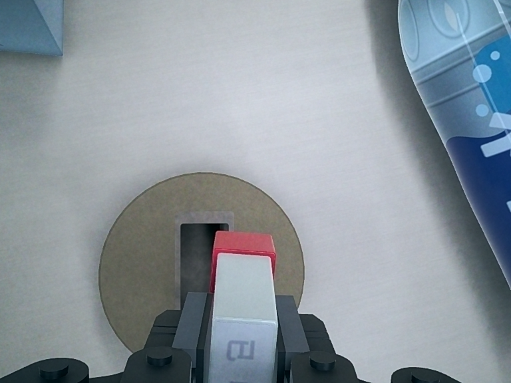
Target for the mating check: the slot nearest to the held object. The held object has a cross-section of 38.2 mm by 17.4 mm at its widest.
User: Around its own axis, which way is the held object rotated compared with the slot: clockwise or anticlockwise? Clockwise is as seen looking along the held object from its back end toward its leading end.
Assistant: Clockwise
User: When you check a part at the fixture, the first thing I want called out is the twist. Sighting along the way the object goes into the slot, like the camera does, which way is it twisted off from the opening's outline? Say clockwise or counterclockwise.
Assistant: clockwise
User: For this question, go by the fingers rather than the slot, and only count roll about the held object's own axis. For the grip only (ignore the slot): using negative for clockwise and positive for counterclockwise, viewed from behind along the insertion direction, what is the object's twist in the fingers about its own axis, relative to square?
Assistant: -2°
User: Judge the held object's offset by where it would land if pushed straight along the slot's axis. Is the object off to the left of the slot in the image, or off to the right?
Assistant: It's off to the right.
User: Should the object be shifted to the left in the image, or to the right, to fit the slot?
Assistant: It should be shifted to the left.
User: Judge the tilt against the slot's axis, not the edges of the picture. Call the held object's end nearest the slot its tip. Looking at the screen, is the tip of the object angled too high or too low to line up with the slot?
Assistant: Too high
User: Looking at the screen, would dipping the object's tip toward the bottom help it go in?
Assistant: Yes
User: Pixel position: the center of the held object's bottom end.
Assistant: (239, 291)
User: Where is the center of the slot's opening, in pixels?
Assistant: (204, 275)
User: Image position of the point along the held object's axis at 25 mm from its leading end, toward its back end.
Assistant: (239, 321)
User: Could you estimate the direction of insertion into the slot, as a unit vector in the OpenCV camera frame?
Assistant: [-0.17, 0.00, 0.98]
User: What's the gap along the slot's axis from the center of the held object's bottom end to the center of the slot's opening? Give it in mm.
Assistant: Unclear from nearly end-on: roughly 29 to 52 mm. A look from the side would settle it.
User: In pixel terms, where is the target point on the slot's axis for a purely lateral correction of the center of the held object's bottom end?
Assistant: (214, 291)
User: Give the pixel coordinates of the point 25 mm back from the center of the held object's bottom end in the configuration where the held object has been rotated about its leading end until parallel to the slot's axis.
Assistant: (252, 306)
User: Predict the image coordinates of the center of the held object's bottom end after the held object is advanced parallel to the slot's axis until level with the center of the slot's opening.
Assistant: (225, 274)
